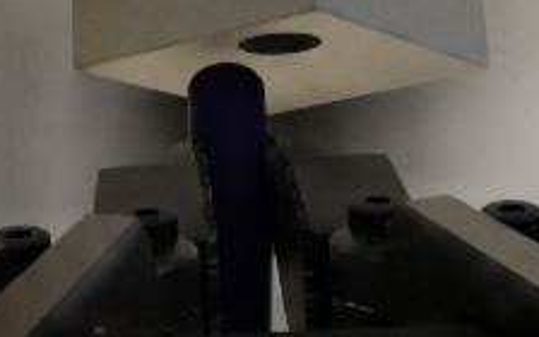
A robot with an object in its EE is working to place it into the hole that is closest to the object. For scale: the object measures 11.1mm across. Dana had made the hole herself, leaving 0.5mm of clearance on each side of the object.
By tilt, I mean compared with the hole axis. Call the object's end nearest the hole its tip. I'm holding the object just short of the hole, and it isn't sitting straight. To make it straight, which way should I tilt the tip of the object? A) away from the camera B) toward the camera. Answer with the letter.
B
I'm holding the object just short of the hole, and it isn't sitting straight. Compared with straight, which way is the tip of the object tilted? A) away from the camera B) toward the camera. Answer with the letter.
A
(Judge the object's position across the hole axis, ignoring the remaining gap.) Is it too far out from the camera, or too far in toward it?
Too far out from the camera, 2 mm.
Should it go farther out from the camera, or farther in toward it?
Farther in toward the camera, 2 mm.
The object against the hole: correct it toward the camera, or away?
toward the camera
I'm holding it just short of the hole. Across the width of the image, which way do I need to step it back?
To the right.
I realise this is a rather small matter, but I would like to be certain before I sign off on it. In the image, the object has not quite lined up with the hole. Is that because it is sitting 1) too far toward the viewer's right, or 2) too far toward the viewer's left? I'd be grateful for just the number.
2
